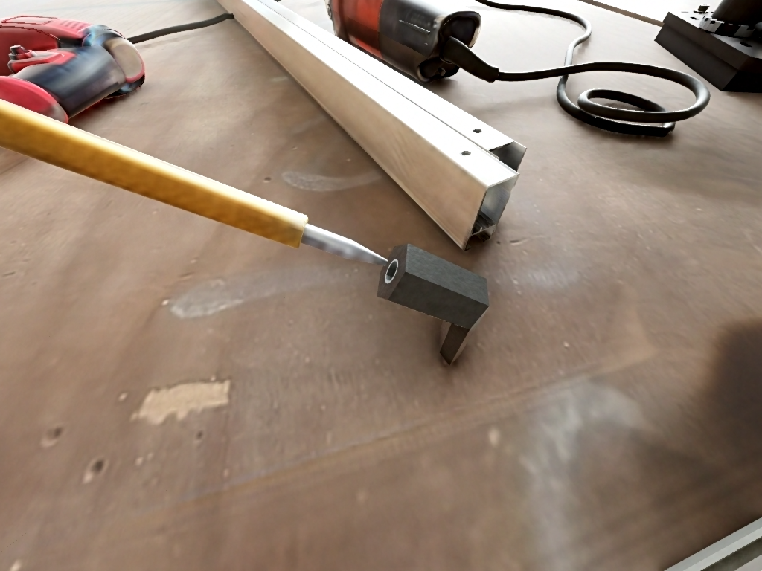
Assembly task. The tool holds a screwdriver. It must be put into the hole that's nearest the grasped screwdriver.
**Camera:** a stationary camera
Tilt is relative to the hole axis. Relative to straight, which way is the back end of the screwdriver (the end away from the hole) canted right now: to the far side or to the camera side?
Far side
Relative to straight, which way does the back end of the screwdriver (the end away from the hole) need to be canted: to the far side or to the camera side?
Camera side
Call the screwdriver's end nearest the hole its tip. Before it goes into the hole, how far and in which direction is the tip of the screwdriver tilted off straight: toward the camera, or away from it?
4° toward the camera
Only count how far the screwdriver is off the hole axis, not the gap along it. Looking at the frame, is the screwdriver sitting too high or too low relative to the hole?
Too high
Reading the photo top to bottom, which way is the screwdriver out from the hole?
Toward the top
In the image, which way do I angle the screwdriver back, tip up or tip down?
Tip down
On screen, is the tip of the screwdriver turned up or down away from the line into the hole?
up
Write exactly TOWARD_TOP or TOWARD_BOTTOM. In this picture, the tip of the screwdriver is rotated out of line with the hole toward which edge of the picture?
TOWARD_TOP
